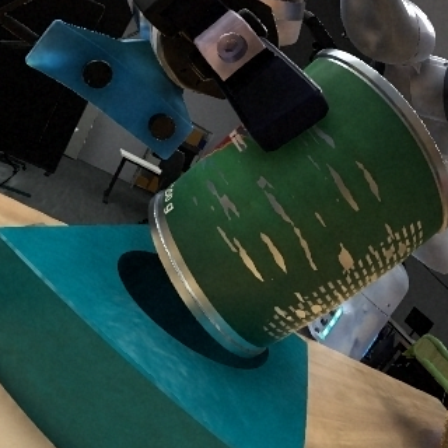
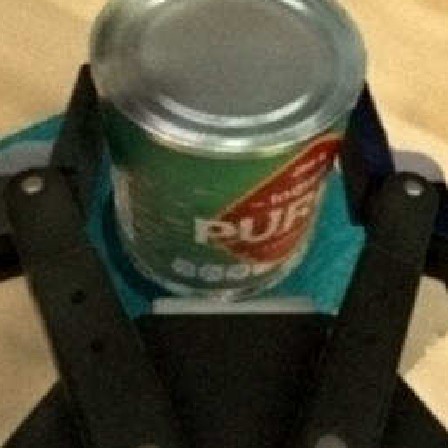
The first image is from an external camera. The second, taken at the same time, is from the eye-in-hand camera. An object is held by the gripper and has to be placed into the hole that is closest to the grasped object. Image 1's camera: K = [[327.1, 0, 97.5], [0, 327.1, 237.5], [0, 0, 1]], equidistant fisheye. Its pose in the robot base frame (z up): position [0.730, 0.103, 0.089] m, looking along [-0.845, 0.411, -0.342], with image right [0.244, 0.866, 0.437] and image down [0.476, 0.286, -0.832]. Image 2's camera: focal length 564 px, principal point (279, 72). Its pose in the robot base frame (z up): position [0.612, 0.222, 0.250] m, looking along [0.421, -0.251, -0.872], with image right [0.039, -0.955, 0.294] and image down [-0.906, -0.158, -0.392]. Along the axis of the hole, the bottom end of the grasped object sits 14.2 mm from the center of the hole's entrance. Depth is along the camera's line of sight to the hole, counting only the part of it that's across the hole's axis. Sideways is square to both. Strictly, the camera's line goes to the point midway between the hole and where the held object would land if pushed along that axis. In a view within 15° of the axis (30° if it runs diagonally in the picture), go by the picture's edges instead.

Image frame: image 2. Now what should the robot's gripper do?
Tilt the object's rear end 9.0 degrees right and 20.1 degrees toward the bottom of the picture, pivoting on its leading end. Move the object 3.6 mm left. Then slide it straight in.
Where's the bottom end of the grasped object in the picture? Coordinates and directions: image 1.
(213, 270)
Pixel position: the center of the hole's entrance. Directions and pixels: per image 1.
(197, 302)
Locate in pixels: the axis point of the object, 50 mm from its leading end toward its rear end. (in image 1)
(329, 185)
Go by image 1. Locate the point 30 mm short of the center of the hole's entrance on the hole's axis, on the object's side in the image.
(242, 235)
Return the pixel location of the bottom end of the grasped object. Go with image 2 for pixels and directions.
(218, 203)
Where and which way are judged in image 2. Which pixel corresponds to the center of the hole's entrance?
(200, 210)
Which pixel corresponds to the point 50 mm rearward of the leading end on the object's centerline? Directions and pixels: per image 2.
(226, 107)
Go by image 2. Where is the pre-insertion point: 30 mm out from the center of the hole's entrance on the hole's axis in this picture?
(217, 193)
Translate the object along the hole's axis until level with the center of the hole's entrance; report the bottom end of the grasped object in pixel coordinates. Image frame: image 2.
(210, 210)
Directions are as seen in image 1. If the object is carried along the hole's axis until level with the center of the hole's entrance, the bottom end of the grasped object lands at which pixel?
(191, 301)
